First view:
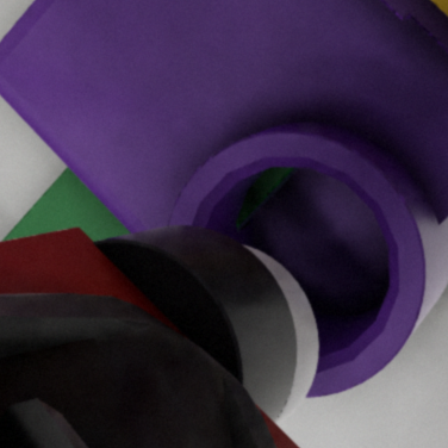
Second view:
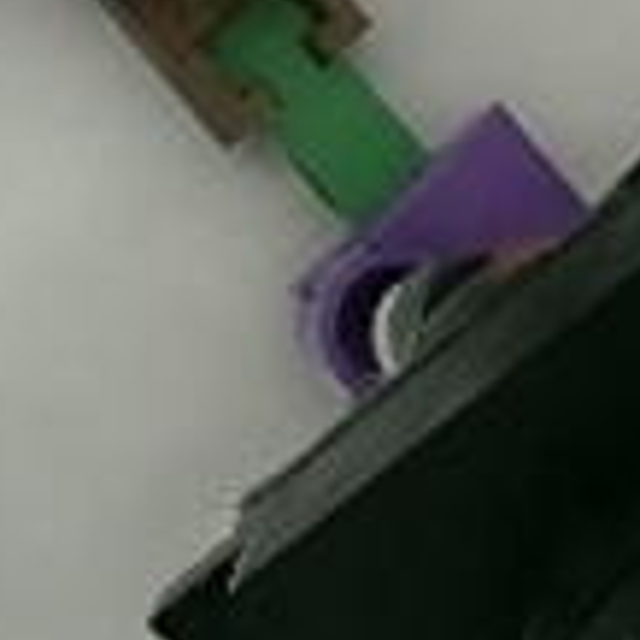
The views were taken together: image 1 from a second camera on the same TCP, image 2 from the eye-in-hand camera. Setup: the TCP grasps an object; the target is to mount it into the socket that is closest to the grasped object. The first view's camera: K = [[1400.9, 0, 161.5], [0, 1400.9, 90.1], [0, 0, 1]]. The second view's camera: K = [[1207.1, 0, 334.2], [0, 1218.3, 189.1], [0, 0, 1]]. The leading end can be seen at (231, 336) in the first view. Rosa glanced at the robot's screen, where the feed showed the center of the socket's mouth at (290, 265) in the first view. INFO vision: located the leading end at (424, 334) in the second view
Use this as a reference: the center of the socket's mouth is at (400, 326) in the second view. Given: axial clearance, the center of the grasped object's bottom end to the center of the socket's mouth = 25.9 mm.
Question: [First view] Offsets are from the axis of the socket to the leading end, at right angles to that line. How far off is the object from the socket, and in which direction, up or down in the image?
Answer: 2.6 mm down
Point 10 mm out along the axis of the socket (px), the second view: (413, 328)
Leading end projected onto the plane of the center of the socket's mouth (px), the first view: (293, 286)
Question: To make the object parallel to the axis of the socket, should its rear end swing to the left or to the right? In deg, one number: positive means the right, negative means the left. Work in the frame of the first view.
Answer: 3
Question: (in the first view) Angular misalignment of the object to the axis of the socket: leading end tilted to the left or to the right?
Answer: Right
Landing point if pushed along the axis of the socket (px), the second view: (388, 327)
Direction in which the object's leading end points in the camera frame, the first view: [0.40, 0.00, 0.92]
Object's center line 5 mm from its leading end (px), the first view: (214, 344)
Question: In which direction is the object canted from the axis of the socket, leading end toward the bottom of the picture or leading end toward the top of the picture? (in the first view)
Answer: Down
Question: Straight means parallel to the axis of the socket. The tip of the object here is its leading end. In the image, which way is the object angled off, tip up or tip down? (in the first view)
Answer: Tip down
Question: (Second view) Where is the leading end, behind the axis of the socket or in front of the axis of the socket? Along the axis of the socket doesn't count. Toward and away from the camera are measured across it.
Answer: In front
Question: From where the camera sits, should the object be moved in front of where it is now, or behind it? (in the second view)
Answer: behind
